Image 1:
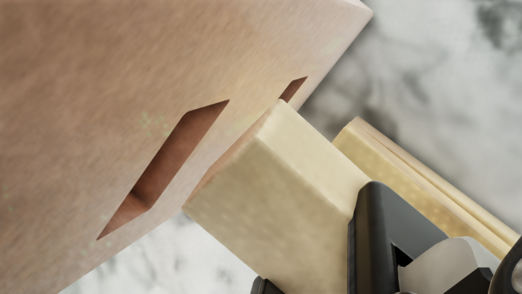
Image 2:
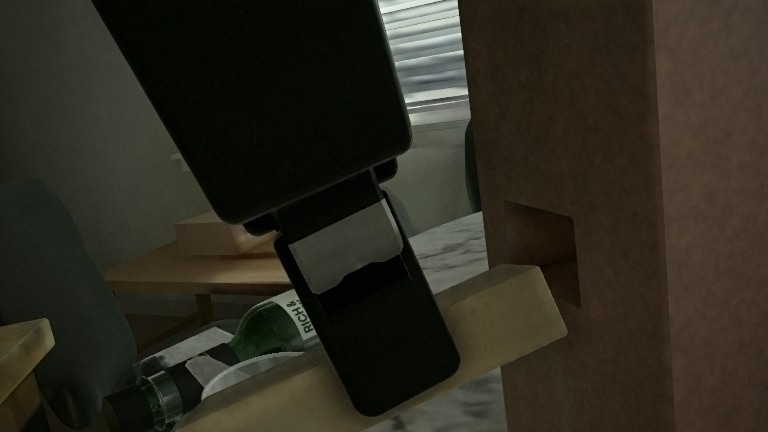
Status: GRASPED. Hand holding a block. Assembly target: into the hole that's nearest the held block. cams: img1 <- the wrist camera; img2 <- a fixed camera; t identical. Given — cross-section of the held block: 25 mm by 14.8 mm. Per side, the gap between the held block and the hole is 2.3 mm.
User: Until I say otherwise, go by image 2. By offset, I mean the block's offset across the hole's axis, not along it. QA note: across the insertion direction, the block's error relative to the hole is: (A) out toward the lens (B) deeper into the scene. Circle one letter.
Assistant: A

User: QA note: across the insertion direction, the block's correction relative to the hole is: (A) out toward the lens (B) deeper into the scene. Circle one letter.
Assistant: B

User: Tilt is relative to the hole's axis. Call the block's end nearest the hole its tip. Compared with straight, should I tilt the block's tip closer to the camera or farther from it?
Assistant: Farther from the camera.

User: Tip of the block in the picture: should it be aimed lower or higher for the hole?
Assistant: lower

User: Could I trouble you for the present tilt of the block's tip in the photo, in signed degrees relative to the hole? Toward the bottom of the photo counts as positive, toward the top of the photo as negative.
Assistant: -10.3°

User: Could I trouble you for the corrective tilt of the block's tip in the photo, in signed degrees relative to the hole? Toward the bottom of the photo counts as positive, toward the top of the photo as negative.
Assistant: +10.3°

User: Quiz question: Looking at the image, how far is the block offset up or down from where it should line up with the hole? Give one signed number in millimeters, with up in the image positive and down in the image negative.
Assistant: -9.5 mm

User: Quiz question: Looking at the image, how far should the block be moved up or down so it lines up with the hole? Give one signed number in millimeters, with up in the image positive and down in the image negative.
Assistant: +9.5 mm
